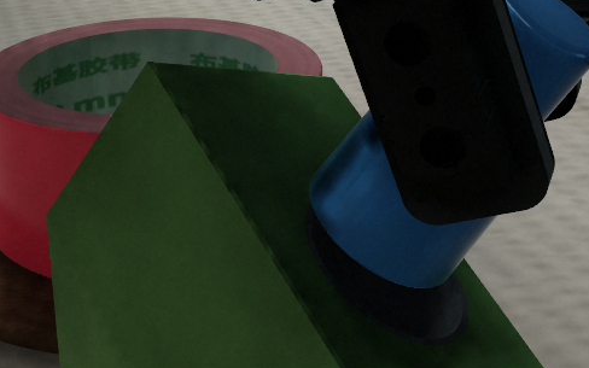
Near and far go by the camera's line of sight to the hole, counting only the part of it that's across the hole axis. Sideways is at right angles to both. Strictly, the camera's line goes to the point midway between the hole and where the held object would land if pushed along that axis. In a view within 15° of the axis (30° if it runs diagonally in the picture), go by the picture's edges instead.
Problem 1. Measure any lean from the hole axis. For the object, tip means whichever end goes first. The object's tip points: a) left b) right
b
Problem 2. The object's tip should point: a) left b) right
a
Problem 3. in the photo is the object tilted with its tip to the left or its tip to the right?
right
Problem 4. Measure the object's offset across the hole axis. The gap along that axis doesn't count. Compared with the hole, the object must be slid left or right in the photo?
Right
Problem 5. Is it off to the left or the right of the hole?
left
